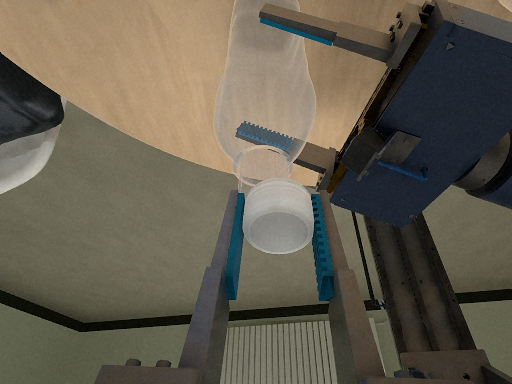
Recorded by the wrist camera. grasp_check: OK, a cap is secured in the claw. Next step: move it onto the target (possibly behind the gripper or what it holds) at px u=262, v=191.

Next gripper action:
Tilt the cap's back end 12 deg further from the camera, pivoting on its leading end. Move the cap 8 mm to the left and 1 mm further from the camera. Then push it straight on.
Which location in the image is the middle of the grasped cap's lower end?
(278, 201)
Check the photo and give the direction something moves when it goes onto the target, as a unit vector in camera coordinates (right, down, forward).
[0.02, -0.78, 0.63]
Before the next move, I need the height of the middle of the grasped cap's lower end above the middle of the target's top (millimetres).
7 mm
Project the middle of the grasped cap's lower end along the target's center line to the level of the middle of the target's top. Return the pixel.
(277, 190)
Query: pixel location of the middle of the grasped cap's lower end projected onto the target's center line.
(262, 202)
